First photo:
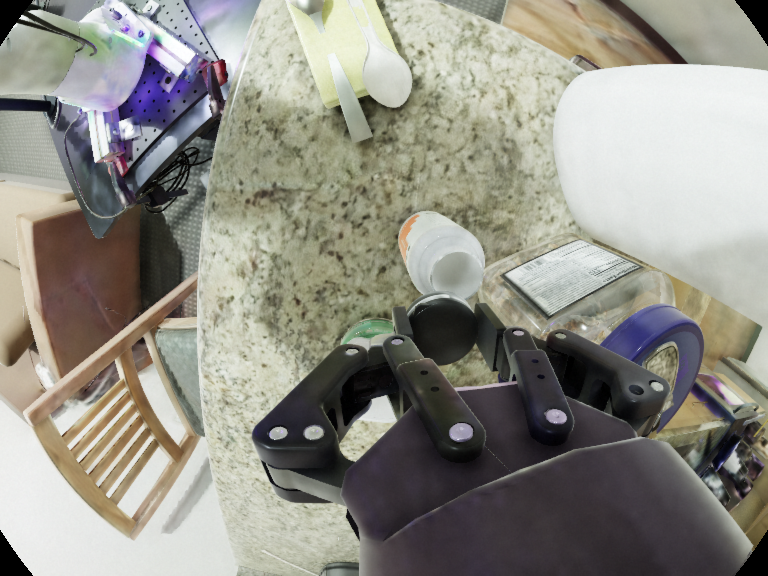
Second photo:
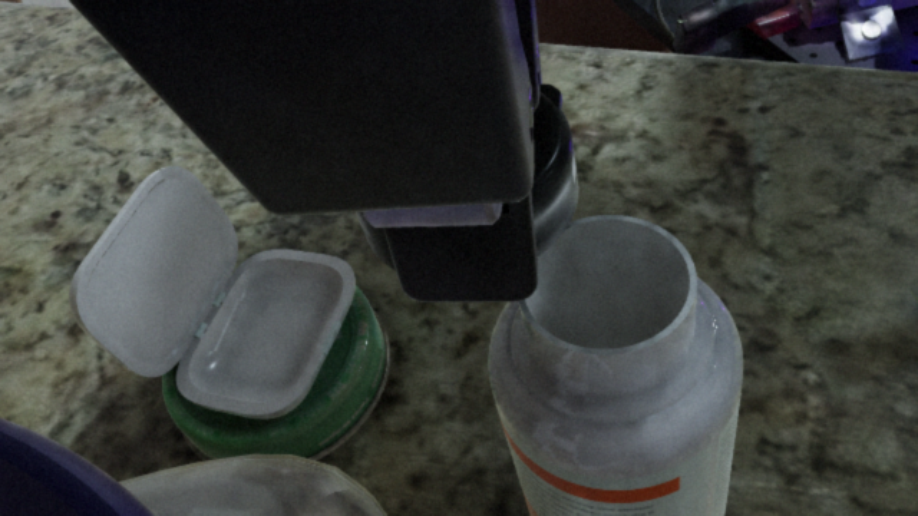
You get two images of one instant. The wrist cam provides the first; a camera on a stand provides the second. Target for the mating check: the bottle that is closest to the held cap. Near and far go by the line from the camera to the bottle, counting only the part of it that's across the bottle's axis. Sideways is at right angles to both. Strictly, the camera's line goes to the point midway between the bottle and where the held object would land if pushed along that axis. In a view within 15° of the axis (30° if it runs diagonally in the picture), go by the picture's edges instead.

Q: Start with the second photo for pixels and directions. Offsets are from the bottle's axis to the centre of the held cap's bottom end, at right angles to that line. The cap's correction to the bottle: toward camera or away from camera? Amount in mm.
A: Toward camera, 15.8 mm.

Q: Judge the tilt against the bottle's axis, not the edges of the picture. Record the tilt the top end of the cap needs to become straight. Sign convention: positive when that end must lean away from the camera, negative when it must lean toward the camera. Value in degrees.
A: -2°

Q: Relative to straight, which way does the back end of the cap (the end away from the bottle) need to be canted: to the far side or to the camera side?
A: Camera side

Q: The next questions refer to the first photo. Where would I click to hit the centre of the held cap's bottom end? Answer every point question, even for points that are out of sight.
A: (438, 323)

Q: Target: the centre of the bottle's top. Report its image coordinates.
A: (457, 276)

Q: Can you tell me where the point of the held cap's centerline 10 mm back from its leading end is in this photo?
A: (441, 332)

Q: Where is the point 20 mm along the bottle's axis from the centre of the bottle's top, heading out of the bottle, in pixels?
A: (467, 289)

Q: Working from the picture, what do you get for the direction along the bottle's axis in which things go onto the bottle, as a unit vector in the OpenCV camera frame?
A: [-0.04, -0.36, 0.93]

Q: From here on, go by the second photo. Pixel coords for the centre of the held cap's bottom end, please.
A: (469, 202)

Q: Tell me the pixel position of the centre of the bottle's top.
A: (604, 280)

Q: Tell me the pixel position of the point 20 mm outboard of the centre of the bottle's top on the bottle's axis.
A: (597, 203)

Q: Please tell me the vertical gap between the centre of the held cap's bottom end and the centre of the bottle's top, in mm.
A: 9.7 mm

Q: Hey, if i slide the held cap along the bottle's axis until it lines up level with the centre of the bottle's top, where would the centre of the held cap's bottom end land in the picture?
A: (478, 237)

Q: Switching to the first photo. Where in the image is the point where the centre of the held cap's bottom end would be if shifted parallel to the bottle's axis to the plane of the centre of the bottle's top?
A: (434, 315)
